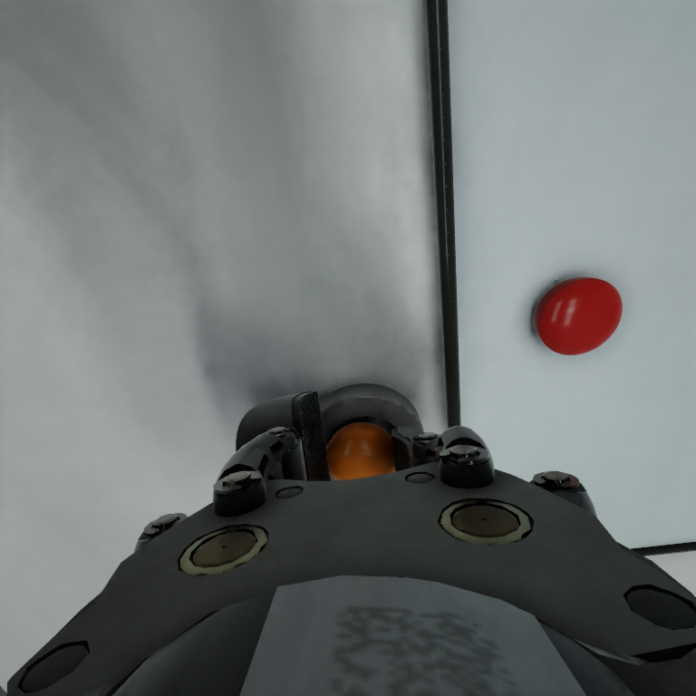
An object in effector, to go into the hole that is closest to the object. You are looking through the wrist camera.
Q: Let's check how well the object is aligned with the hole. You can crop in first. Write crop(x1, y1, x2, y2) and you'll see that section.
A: crop(310, 360, 470, 520)
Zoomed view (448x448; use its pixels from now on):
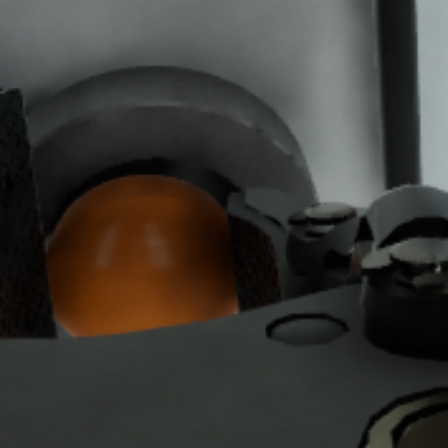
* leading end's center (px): (144, 252)
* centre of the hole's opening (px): (154, 249)
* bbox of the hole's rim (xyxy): [45, 158, 262, 332]
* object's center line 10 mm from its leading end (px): (147, 297)
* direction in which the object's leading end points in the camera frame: [-0.02, -0.39, 0.92]
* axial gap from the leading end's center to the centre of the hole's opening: 2.5 mm
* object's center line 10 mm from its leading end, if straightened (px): (147, 298)
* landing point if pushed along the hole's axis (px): (143, 241)

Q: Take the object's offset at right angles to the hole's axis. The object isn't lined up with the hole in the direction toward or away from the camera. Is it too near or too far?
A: Too near

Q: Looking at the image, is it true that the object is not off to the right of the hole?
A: Yes

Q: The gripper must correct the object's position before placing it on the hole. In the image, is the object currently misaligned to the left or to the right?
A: To the left

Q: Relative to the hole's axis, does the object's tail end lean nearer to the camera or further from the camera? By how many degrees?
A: nearer, 1°
